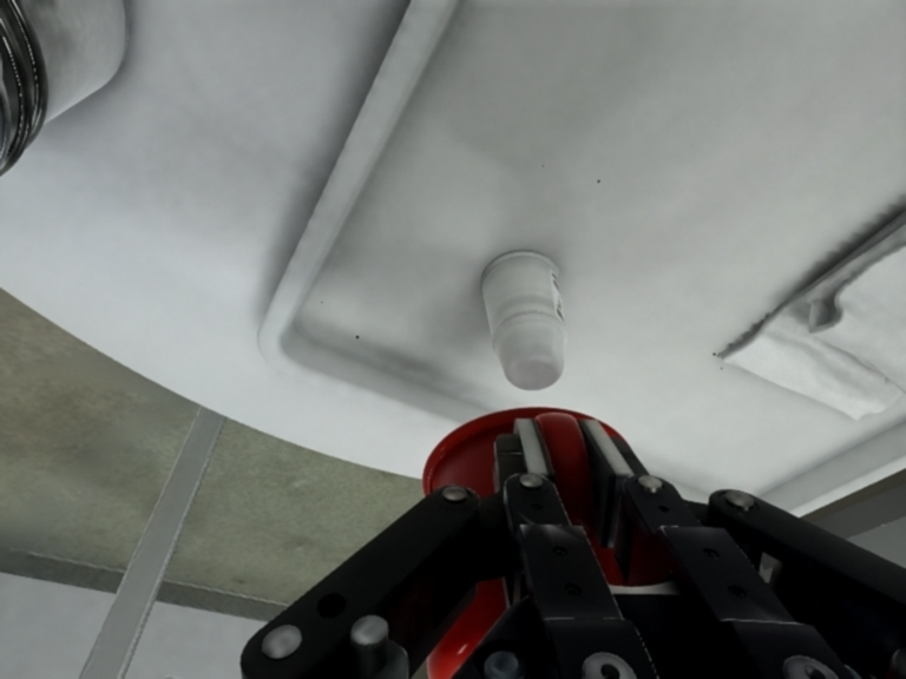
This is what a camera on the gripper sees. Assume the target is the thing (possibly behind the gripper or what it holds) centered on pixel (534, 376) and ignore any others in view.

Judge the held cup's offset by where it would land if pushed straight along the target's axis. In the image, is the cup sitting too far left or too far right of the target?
Left

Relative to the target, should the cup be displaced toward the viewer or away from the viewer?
Toward the viewer

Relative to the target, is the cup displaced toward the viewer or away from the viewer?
Away from the viewer

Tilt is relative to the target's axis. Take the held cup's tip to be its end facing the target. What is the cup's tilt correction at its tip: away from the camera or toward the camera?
The tip needs 7° toward the camera.
